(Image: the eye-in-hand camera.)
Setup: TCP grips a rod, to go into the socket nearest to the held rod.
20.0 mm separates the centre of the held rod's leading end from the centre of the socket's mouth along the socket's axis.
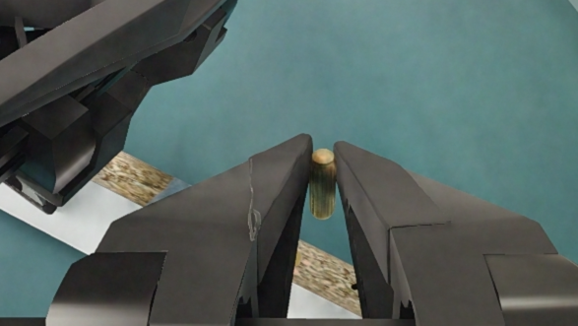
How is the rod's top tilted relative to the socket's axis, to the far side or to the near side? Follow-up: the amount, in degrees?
0°
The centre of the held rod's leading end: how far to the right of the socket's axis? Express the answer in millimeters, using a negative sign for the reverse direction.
4.9
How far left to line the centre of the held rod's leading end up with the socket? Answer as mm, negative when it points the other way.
4.9
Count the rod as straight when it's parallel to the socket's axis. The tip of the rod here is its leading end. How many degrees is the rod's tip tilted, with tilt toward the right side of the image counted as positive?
13°
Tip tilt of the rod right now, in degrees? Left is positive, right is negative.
-13°
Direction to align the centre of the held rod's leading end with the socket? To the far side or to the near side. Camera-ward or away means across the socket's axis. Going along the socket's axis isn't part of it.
near side
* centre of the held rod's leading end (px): (322, 212)
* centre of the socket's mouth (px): (288, 256)
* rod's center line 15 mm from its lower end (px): (322, 179)
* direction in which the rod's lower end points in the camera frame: [0.01, 0.74, 0.68]
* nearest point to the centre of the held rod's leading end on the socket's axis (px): (300, 222)
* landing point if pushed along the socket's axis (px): (308, 246)
